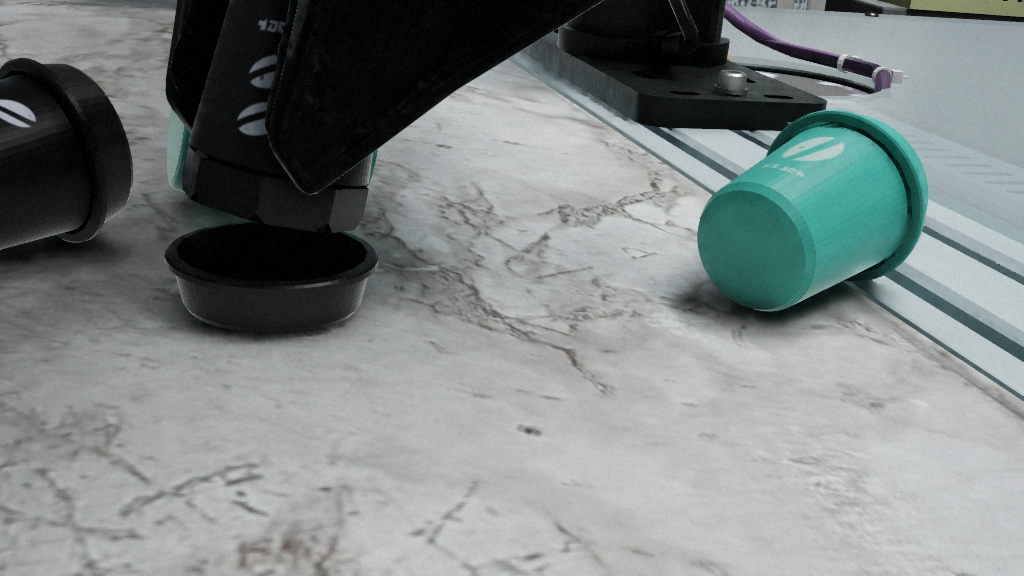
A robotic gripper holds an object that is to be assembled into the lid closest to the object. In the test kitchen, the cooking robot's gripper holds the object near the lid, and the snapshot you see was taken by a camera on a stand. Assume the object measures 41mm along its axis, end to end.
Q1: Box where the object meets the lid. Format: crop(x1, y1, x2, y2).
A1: crop(50, 70, 400, 420)
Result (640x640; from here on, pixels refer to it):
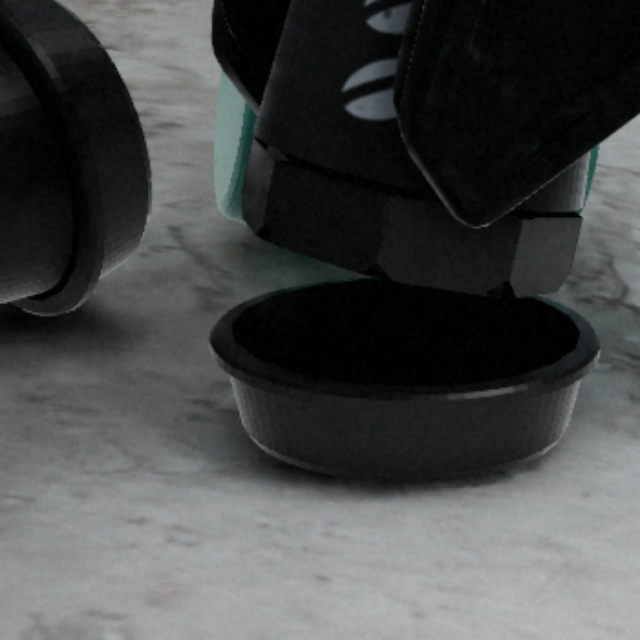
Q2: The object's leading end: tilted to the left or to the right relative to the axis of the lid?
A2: left
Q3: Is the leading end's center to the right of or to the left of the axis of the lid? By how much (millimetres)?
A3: left, 0.6 mm
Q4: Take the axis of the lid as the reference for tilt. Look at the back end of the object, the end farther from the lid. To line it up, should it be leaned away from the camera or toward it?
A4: Toward it
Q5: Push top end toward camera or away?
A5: toward
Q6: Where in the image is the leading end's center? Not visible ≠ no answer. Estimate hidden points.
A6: (402, 252)
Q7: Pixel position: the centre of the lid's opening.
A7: (408, 329)
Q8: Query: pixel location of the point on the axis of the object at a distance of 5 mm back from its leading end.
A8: (413, 200)
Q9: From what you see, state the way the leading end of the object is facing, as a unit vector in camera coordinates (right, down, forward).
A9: [-0.25, 0.95, 0.20]
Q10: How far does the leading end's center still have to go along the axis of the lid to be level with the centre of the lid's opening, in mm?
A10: 7.6 mm
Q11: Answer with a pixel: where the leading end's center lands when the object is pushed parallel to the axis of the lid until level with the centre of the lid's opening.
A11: (401, 329)
